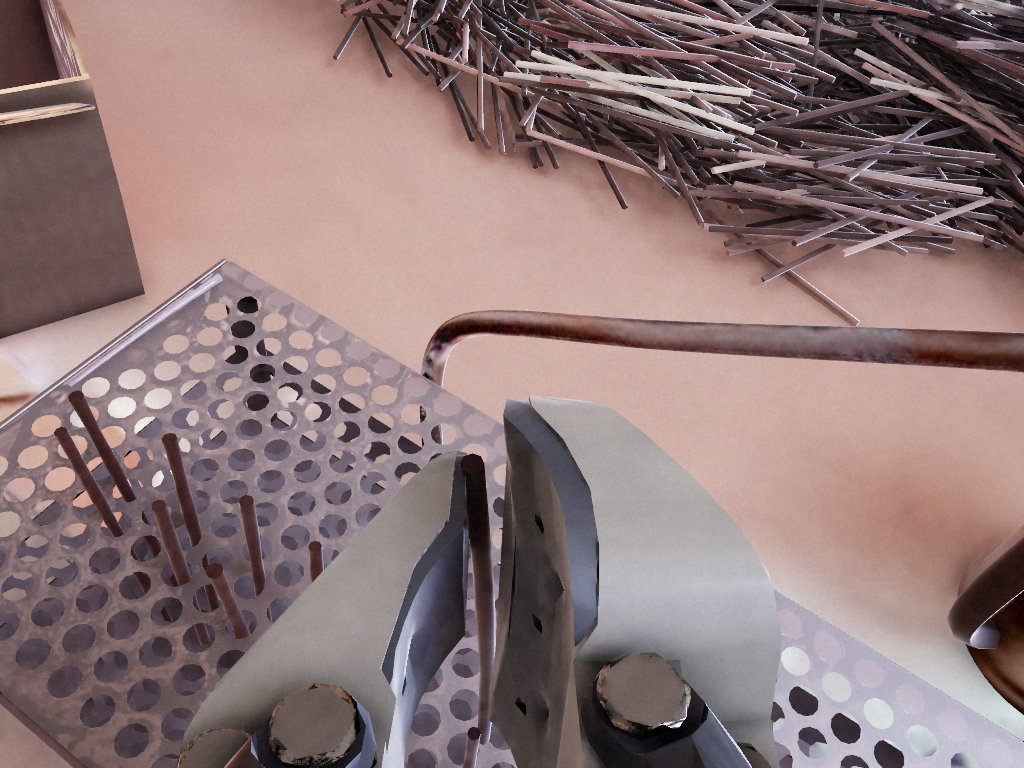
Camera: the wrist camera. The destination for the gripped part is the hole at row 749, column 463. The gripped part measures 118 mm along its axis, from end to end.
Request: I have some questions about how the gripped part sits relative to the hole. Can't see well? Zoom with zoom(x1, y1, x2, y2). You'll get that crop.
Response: zoom(420, 648, 540, 768)
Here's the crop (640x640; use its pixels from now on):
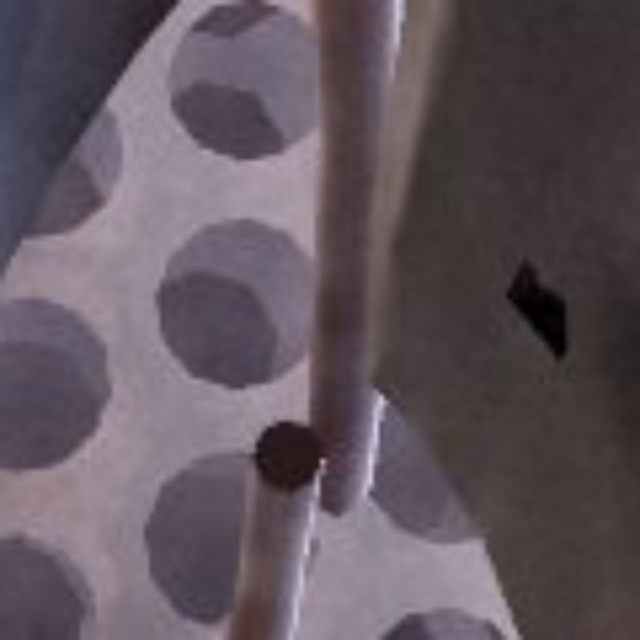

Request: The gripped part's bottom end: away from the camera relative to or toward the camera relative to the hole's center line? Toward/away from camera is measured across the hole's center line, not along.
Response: Toward

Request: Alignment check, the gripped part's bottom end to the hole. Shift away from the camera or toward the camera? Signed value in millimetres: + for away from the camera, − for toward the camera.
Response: 1

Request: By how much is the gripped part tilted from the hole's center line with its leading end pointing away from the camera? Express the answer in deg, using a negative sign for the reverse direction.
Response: 1.4

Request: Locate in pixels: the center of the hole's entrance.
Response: (231, 539)

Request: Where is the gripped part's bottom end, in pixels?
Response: (338, 483)

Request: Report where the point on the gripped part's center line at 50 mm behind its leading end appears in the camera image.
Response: (320, 61)

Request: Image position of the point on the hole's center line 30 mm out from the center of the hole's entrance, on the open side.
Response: (274, 327)

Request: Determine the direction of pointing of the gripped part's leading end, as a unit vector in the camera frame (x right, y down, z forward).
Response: [-0.01, 0.61, 0.79]

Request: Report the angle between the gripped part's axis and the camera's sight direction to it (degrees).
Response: 16.0 degrees

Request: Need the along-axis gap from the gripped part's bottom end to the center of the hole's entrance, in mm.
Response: 15 mm

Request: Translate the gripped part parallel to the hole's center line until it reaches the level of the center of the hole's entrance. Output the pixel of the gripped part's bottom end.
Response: (313, 580)
